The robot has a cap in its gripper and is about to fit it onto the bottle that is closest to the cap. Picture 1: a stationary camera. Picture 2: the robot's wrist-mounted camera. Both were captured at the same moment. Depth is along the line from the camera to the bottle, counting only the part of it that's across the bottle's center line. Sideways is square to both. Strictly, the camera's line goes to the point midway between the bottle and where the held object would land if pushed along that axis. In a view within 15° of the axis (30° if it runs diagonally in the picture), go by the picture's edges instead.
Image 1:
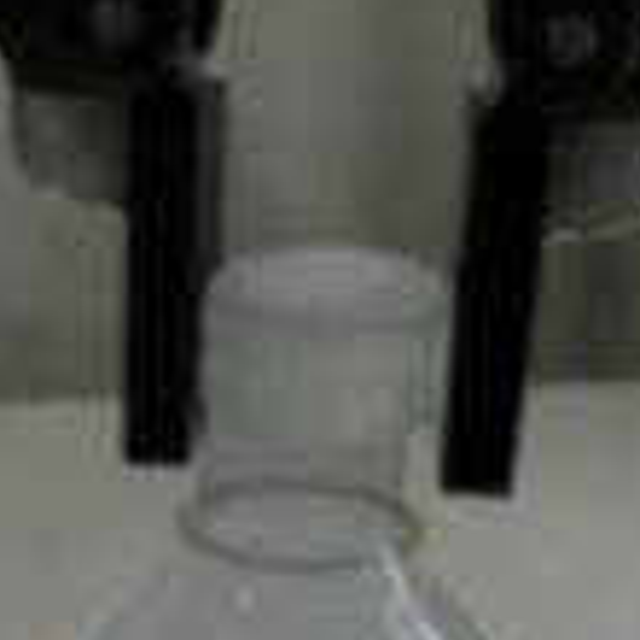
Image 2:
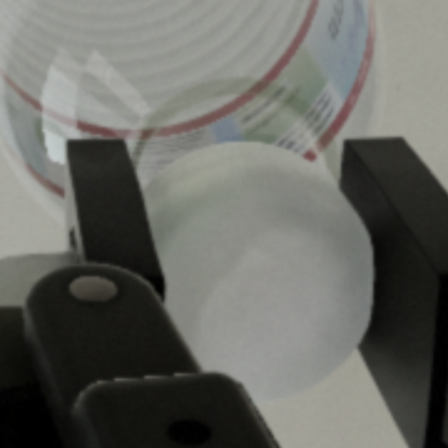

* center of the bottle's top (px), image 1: [303, 431]
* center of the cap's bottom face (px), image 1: [325, 386]
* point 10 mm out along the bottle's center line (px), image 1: [306, 341]
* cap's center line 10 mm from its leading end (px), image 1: [329, 300]
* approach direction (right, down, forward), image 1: [-0.01, 0.96, 0.29]
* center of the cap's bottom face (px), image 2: [236, 257]
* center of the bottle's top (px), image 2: [247, 219]
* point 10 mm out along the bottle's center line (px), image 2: [266, 260]
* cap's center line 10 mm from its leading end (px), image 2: [253, 287]
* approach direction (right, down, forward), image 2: [-0.05, -0.38, 0.92]
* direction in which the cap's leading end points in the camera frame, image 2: [-0.03, -0.22, 0.98]
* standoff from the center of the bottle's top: 4.5 mm
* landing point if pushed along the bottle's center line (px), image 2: [229, 239]
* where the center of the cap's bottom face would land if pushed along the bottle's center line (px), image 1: [323, 425]
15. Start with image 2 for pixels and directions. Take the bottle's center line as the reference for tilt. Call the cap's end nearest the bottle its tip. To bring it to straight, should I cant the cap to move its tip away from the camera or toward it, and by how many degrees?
Tip toward the camera, 10°
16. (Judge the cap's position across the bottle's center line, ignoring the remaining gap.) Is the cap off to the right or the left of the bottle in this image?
The left
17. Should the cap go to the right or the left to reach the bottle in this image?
The right
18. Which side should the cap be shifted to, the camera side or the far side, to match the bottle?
The camera side, 1.7 mm.
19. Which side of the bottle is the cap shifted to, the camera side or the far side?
The far side, 1.7 mm.
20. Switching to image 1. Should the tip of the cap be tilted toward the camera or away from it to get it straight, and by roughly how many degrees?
Toward the camera, 10°
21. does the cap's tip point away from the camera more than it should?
yes
